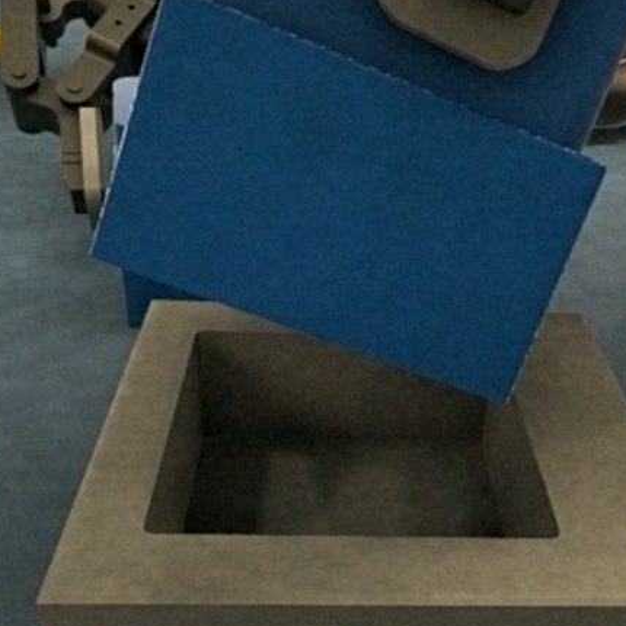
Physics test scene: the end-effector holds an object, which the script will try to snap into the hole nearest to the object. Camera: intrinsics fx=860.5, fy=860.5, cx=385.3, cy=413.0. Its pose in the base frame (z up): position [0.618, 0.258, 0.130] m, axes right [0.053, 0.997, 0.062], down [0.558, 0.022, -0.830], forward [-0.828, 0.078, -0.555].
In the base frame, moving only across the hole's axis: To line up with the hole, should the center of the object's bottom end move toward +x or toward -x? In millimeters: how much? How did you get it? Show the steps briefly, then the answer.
Move to the right ≈ 8.1 mm, along [0.02, 1.00, 0.00]
Move further from the camera ≈ -8.4 mm, along [-1.00, 0.02, 0.00]
x: 8.1 × 0.02 + -8.4 × -1.0 = 8.6 mm
=> 8.6 mm +x

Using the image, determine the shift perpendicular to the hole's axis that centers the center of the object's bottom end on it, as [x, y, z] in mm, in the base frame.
[8.5, 7.9, 0.0]

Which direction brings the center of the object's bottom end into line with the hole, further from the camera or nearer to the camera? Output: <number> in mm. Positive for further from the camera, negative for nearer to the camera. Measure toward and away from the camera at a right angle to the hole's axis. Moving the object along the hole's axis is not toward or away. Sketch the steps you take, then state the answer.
Leading end at x=311, y=295, hole at x=351, y=418
Gap along the axis ≈ 20.8 mm
Pushed straight in, it lands at x=309, y=392
Its miss has a component of 24.3 px further from the camera
Scale that way ≈ 2.91 px/mm
Offset = 24.3 / 2.91 = 8.4 mm
=> -8.4

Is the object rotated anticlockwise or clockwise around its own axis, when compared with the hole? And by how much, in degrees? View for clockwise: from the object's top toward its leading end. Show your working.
Across its leading end, its midline runs from x=135, y=231 to x=475, y=354
Matched to the hole, that would run from x=133, y=232 to x=473, y=352
So it's rolled about 3° clockwise
=> 3° clockwise

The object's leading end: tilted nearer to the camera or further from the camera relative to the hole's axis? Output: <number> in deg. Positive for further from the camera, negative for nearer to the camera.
-16

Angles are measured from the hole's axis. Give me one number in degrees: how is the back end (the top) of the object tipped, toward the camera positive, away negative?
-16°

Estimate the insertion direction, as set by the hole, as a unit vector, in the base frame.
[0.00, 0.00, -1.00]

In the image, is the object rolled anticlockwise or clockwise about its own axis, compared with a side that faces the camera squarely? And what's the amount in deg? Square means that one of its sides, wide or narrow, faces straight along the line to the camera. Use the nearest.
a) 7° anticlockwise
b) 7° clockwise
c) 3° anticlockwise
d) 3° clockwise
c
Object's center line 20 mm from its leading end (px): x=349, y=187
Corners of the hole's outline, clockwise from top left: x=196, y=329, x=497, y=338, x=562, y=538, x=141, y=534
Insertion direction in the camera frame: [-0.06, 0.83, 0.55]
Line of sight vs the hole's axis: 56°
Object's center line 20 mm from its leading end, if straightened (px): x=312, y=186
